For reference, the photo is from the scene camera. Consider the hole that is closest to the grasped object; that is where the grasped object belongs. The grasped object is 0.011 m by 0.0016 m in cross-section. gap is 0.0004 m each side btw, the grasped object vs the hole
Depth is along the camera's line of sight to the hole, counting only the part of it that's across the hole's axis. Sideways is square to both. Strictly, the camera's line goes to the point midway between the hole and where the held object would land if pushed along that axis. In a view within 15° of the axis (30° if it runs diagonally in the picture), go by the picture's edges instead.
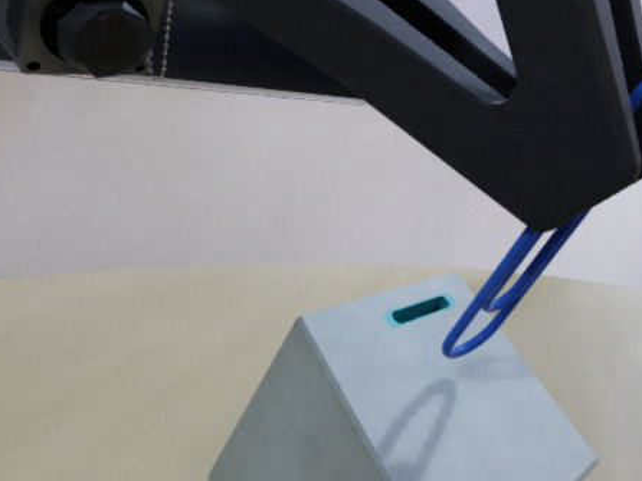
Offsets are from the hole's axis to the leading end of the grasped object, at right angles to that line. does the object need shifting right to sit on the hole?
no
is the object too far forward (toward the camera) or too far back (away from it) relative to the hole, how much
too far forward, 6 mm
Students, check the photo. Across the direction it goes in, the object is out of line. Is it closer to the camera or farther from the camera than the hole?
Closer
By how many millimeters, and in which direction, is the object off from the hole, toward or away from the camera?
6 mm toward the camera
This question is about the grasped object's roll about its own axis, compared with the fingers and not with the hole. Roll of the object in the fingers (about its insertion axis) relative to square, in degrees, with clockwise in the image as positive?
12°
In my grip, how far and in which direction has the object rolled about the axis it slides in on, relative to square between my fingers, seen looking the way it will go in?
12° clockwise
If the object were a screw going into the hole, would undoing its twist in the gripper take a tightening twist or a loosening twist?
It would take a loosening twist of 12 degrees.
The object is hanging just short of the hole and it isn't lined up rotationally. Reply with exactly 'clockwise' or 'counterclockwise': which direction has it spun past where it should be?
clockwise
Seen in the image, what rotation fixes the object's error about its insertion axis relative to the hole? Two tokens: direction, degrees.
anticlockwise 3
